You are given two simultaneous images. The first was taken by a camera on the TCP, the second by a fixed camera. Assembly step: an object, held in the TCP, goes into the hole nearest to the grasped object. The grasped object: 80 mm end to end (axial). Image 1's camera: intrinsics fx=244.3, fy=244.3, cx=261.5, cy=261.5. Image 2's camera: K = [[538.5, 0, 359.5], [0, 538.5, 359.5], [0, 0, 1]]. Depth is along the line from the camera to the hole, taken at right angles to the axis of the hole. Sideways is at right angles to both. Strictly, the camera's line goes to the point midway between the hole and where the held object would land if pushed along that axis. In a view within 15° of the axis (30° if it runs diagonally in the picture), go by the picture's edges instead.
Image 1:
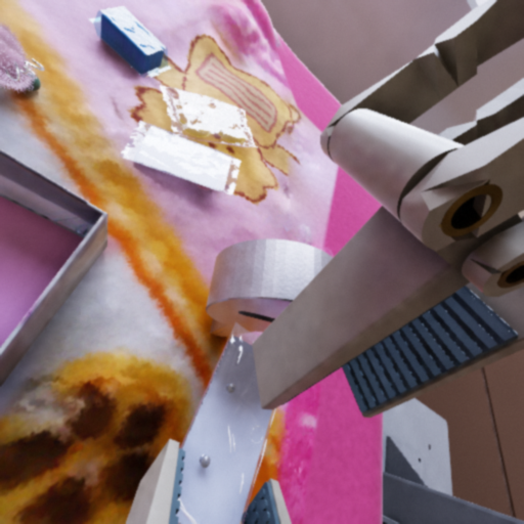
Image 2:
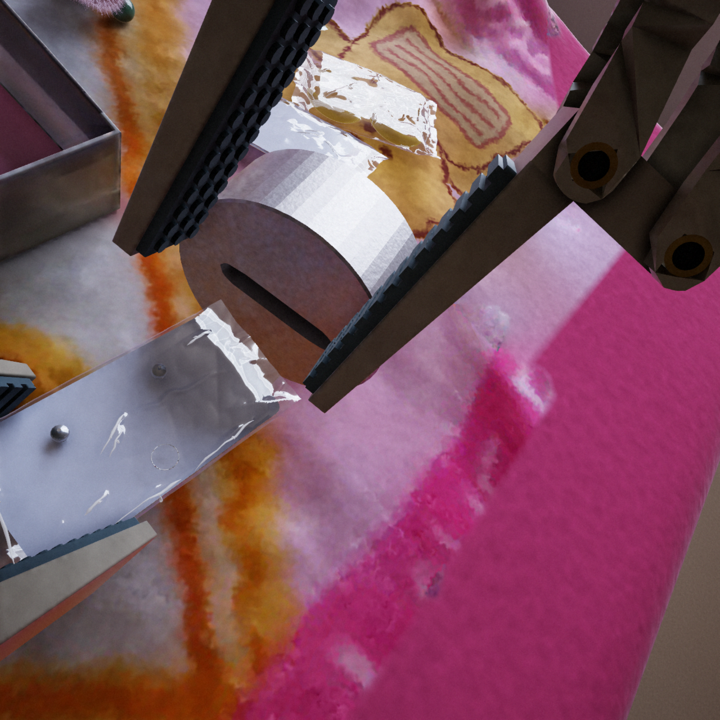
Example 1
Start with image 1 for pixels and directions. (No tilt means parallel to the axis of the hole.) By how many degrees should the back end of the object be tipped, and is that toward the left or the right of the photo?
15°, toward the right.
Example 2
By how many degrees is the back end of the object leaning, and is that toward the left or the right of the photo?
15°, toward the left.
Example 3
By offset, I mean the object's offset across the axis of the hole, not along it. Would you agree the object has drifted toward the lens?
No
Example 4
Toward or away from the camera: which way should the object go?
Toward the camera
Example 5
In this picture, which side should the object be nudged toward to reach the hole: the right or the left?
It should be nudged toward the right.
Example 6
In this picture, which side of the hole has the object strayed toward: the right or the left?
It has strayed toward the left.
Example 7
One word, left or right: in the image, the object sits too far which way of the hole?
left
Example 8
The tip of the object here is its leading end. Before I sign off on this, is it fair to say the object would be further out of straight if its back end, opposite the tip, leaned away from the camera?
No
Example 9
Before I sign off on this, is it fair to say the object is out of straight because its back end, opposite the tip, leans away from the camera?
No
